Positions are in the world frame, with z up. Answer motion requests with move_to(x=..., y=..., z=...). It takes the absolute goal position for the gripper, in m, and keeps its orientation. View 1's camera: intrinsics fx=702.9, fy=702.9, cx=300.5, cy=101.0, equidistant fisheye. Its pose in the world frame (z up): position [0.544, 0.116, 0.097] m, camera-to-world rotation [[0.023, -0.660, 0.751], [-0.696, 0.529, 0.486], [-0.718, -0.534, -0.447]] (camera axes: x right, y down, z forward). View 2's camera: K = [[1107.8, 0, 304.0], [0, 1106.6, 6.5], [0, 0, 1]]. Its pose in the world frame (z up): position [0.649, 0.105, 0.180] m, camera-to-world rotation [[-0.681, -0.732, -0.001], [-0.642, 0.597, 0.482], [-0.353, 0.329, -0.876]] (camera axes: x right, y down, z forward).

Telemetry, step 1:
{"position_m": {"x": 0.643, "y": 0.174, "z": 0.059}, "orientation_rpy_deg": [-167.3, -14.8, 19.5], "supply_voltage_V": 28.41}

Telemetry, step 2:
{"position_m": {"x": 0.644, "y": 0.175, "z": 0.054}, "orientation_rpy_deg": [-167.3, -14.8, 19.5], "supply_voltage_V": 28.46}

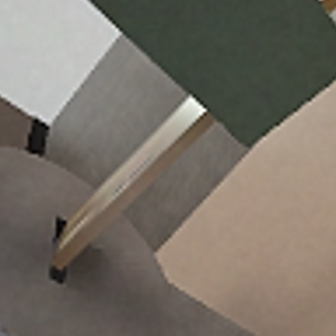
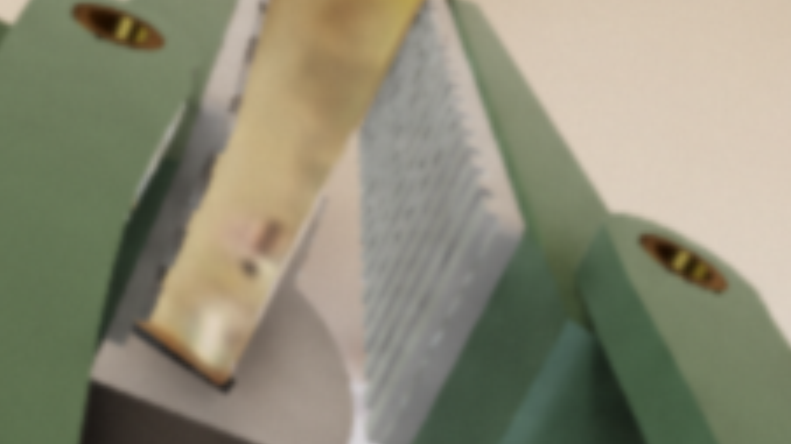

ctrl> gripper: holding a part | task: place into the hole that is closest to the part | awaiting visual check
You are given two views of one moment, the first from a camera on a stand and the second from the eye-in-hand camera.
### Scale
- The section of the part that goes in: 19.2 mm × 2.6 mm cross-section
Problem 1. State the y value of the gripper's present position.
0.175
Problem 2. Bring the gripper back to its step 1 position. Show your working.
Now at {"x": 0.644, "y": 0.175, "z": 0.054}
Move by {"x": -0.001, "y": -0.001, "z": 0.005}
x: 0.644 - 0.001 = 0.643
y: 0.175 - 0.001 = 0.174
z: 0.054 + 0.005 = 0.059
Answer: move_to(x=0.643, y=0.174, z=0.059)
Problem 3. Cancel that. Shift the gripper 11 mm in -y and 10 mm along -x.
move_to(x=0.634, y=0.164, z=0.054)
